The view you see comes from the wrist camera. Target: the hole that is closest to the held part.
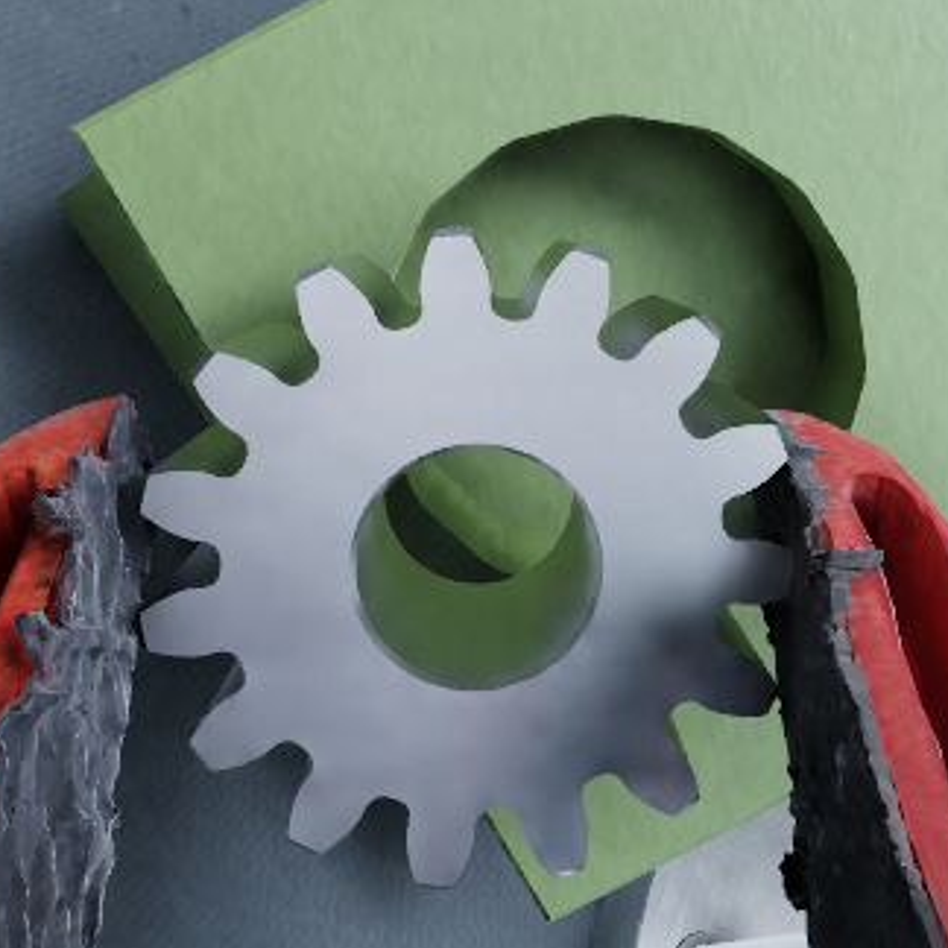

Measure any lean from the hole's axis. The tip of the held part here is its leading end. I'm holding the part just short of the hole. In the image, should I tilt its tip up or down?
Up
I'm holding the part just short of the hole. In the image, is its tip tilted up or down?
Down
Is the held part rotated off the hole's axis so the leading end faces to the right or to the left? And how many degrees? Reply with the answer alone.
Left, 0.8 degrees
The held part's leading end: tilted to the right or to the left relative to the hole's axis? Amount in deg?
Left, 0.8 degrees
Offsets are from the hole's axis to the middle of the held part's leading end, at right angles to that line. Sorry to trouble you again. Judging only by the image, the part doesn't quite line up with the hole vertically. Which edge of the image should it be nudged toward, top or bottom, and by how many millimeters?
Top, 7.8 mm
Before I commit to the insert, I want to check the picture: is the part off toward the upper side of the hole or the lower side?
It's off toward the lower side in the picture.
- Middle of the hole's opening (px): [623, 365]
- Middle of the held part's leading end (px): [479, 490]
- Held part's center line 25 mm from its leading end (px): [477, 566]
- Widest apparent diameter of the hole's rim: 491 px
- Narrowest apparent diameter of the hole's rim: 477 px
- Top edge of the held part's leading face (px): [473, 226]
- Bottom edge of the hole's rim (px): [623, 599]
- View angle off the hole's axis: 12.5 degrees
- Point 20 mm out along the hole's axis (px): [646, 418]
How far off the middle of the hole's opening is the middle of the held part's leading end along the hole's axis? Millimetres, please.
Can't tell exactly from nearly end-on: roughly 0 to 14 mm. A side view would help.
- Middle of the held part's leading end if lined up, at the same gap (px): [636, 393]
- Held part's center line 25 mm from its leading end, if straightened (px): [472, 604]
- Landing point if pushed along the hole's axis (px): [481, 453]
